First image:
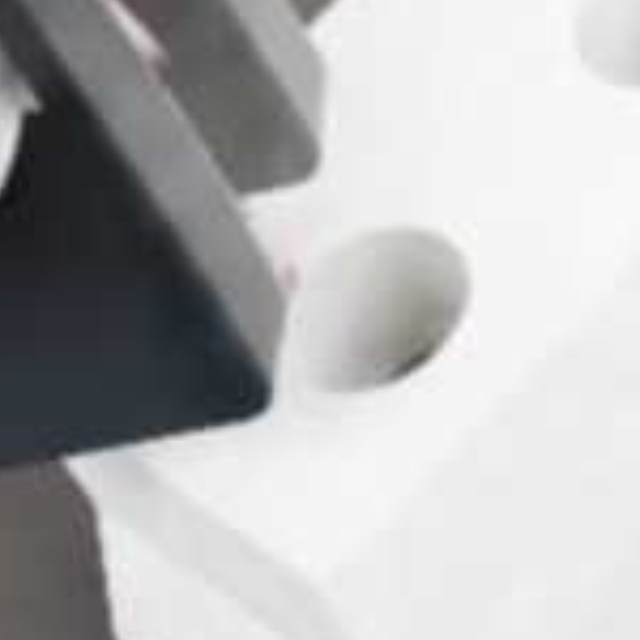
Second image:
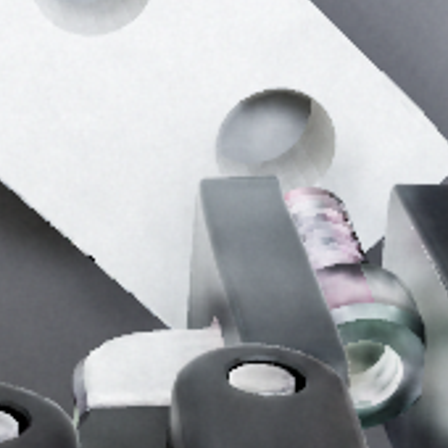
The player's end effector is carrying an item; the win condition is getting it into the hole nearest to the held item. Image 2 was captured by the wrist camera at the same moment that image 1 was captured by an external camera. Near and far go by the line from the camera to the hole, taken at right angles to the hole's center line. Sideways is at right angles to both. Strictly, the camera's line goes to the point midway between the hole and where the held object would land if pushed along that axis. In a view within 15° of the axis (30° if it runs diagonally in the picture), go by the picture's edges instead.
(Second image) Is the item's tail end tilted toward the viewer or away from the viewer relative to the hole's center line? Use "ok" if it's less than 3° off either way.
away
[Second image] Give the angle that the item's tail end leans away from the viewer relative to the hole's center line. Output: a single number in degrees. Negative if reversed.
+7
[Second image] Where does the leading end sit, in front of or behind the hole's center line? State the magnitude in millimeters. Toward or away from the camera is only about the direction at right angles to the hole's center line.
5.9 mm behind
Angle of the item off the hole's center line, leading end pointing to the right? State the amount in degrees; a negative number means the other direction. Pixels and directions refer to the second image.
+5
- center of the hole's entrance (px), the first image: (373, 309)
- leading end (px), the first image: (237, 300)
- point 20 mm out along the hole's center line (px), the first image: (227, 86)
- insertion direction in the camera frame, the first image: [0.40, 0.62, 0.68]
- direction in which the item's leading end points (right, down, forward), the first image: [0.54, 0.59, 0.61]
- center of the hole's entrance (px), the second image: (275, 146)
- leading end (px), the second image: (305, 223)
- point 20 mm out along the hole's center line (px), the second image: (323, 228)
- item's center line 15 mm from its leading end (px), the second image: (339, 315)
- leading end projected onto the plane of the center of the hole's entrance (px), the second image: (293, 202)
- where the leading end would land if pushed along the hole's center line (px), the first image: (277, 358)
